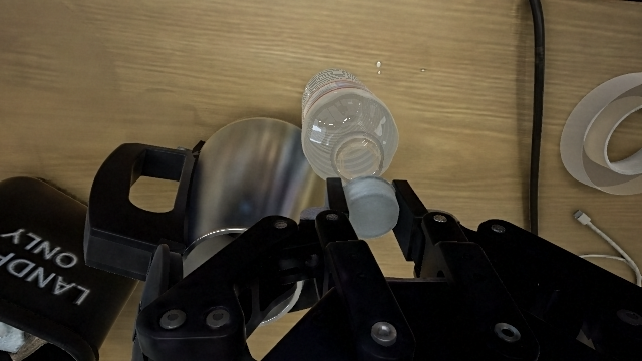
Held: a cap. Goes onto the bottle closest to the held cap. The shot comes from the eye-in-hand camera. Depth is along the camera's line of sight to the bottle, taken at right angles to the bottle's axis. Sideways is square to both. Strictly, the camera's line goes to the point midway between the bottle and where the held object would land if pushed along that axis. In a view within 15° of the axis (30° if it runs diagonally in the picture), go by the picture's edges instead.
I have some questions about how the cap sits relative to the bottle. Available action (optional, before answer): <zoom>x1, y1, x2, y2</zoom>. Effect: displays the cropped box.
<zoom>300, 120, 420, 240</zoom>
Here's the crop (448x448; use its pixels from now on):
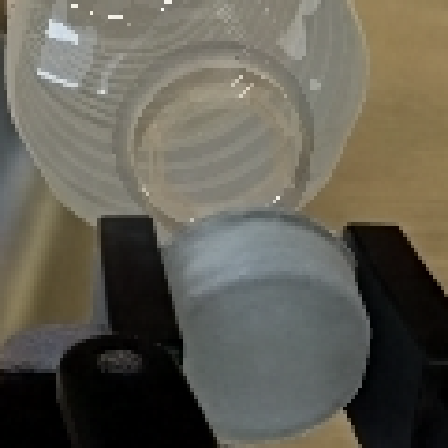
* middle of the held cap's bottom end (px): (247, 303)
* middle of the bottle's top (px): (224, 167)
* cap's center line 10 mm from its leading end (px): (260, 352)
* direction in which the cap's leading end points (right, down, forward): [-0.04, -0.53, 0.85]
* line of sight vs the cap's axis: 37°
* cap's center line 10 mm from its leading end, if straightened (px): (261, 341)
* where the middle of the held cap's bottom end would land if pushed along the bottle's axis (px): (215, 215)
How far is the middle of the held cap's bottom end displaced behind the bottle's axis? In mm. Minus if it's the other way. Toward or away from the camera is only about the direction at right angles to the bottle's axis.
6.5
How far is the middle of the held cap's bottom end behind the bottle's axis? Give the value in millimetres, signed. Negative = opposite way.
6.5
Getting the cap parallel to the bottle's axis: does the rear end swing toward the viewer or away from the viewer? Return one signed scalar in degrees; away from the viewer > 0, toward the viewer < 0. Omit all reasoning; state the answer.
-8
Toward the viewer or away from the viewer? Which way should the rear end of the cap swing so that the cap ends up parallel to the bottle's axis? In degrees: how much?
8° toward
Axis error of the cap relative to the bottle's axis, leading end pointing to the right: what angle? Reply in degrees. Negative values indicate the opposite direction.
4
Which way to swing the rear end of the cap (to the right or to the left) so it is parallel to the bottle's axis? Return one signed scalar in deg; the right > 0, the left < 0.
4
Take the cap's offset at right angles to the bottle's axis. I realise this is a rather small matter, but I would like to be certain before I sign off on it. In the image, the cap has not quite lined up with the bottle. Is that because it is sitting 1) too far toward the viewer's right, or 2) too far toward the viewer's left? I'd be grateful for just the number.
2
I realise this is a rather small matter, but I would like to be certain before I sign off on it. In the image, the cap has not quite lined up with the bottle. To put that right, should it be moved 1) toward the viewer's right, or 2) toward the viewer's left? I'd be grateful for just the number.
1
